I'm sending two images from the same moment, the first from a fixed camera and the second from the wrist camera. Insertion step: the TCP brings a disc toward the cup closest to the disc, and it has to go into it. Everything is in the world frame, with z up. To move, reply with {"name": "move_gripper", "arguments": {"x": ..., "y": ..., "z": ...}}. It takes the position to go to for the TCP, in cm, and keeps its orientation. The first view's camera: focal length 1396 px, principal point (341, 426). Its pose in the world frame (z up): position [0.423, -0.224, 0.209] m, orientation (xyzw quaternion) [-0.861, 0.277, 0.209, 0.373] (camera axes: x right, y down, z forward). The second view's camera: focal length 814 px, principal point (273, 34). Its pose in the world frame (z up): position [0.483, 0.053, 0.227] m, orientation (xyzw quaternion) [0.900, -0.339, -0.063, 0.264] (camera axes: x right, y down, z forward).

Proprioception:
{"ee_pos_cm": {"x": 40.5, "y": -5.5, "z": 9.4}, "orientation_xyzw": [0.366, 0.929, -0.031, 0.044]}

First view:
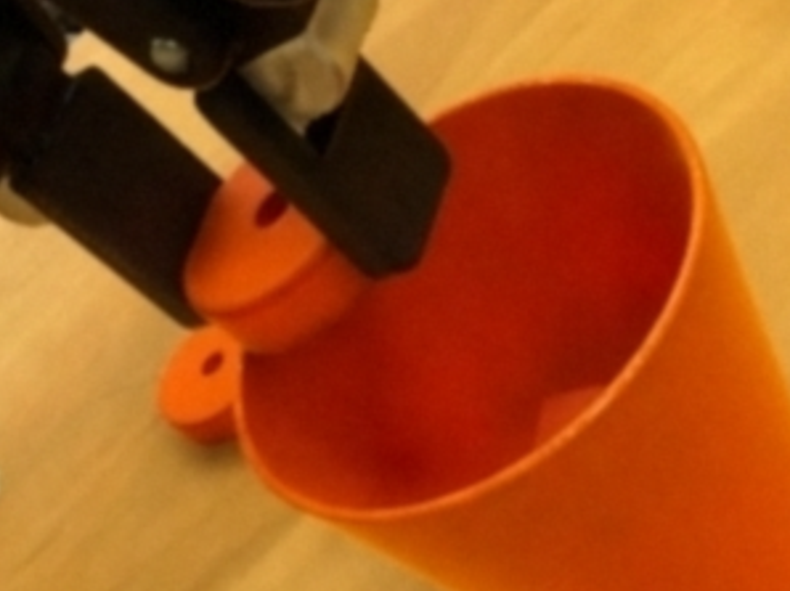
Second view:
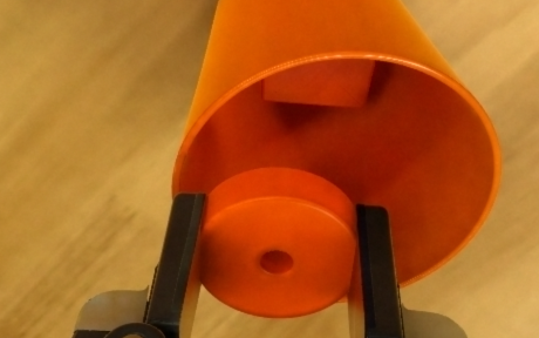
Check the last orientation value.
[0.366, 0.929, -0.031, 0.044]
